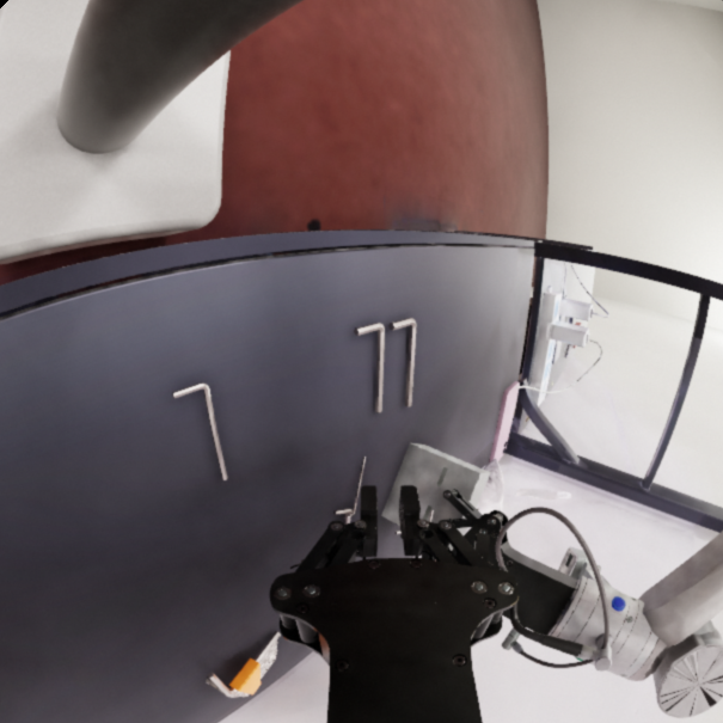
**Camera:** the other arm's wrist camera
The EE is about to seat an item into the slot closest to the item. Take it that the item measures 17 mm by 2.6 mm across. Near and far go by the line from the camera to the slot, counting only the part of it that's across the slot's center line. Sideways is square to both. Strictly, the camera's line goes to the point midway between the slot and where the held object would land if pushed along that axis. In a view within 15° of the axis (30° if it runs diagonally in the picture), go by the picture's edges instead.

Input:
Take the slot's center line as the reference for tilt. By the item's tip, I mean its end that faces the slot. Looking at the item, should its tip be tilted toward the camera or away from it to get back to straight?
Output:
away
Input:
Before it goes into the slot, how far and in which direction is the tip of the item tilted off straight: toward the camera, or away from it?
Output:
3° toward the camera
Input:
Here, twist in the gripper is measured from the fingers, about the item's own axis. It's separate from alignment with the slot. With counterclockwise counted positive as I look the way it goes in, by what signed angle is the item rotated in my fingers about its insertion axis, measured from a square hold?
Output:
14°
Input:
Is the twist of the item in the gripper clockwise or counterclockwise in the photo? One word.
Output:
counterclockwise
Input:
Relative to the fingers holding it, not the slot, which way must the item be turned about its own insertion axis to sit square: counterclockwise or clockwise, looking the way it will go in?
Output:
Clockwise
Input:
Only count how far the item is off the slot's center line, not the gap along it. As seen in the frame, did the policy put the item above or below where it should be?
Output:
Below
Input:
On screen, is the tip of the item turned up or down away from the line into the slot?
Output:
down
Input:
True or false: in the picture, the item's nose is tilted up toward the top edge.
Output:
False
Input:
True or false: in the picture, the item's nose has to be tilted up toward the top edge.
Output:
True
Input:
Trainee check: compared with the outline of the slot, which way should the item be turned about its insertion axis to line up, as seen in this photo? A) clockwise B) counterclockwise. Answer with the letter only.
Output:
A
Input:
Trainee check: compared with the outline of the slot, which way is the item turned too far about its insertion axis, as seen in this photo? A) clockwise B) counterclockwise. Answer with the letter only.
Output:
B
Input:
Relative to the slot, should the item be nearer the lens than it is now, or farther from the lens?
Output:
Farther
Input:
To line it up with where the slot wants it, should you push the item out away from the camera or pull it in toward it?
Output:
Push out
